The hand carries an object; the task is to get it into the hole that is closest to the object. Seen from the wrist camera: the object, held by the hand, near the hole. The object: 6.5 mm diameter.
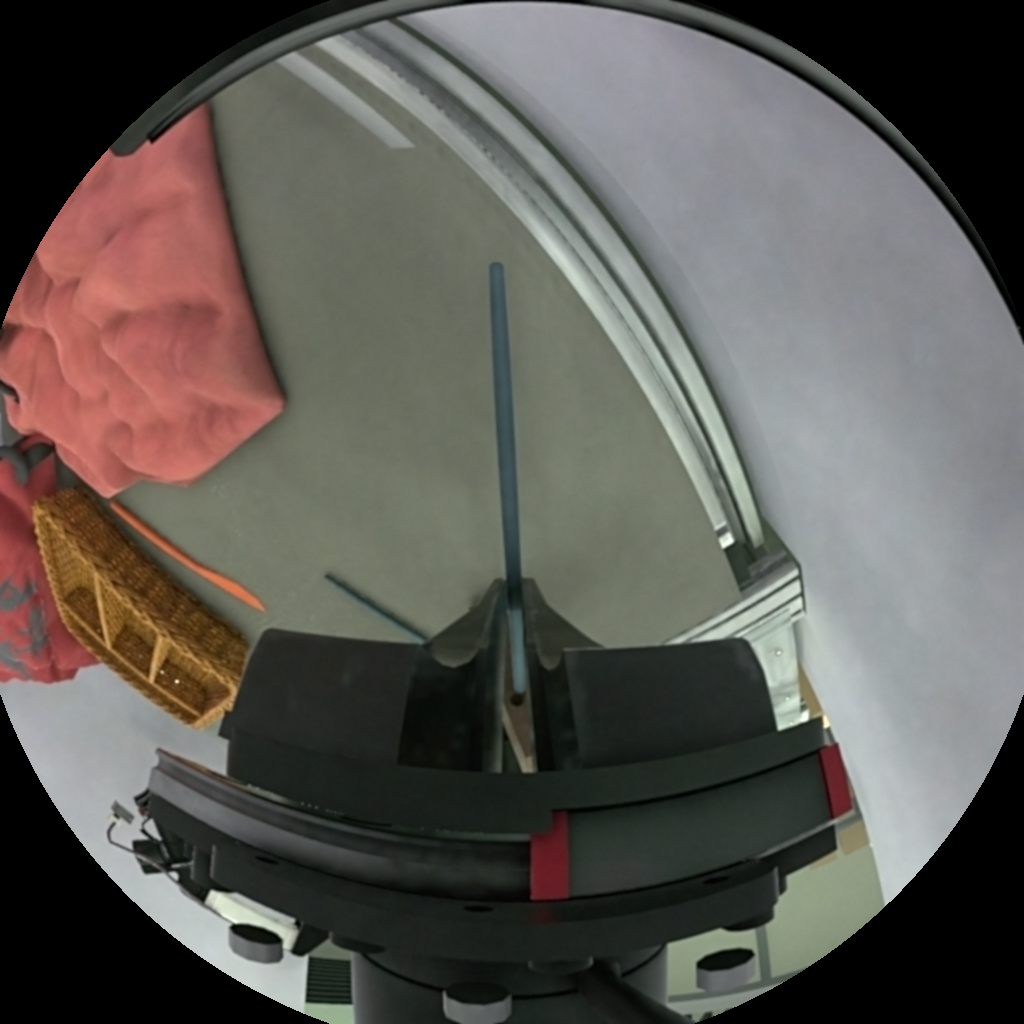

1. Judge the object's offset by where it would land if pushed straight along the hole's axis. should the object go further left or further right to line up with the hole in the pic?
further left
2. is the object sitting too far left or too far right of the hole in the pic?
too far right
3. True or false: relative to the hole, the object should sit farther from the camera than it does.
False
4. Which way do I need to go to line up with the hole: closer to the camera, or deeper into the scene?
Closer to the camera.
